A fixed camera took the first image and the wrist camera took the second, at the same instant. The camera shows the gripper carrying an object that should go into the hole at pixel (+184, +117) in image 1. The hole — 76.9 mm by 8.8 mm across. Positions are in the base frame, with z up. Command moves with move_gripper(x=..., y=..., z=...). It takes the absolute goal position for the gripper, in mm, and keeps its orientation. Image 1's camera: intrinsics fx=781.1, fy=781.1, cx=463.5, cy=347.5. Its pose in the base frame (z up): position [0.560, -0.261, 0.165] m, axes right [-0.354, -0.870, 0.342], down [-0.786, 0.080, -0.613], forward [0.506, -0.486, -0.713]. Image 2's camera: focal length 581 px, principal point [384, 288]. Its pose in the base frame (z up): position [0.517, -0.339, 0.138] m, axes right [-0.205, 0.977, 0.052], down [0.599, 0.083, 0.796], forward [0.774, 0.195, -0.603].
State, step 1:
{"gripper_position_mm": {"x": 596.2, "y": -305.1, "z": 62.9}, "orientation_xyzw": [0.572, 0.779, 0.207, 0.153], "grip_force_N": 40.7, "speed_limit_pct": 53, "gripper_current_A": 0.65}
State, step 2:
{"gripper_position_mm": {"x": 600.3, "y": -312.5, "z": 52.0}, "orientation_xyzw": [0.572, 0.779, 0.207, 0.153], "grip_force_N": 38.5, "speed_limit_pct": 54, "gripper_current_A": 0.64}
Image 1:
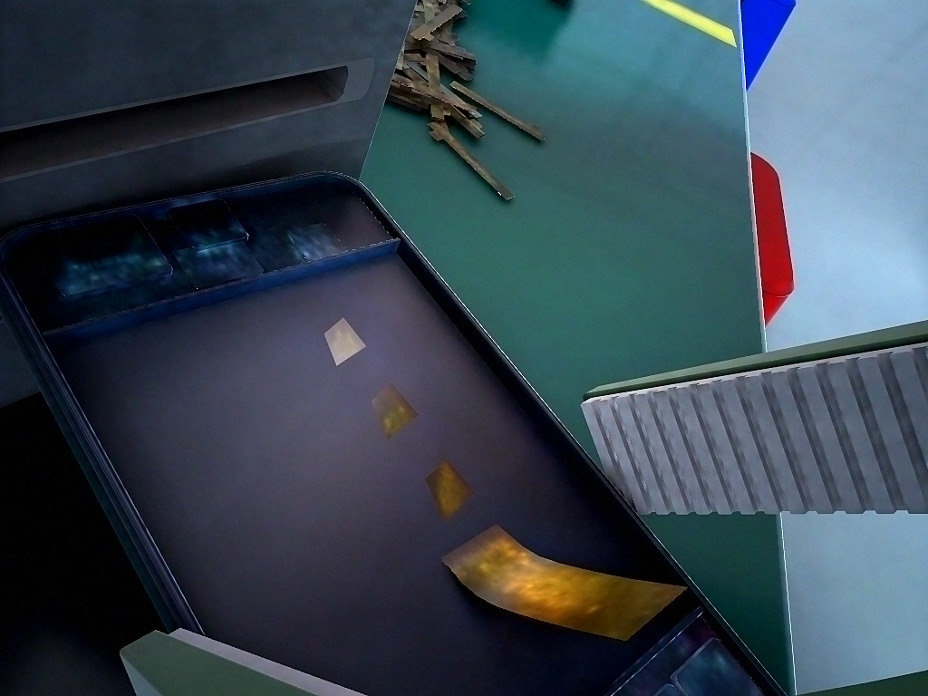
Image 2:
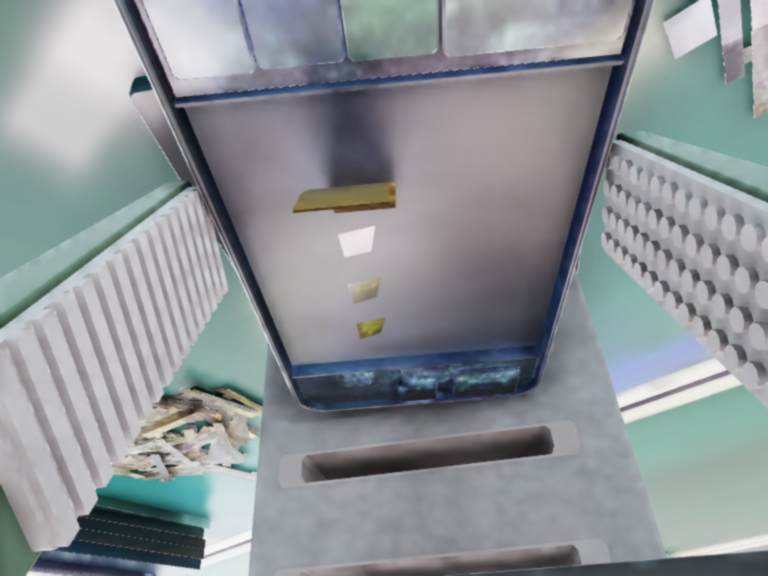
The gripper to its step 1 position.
move_gripper(x=596.2, y=-305.1, z=62.9)
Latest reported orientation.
[0.572, 0.779, 0.207, 0.153]
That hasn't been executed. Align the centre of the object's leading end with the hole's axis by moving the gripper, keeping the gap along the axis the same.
move_gripper(x=600.4, y=-312.7, z=70.0)
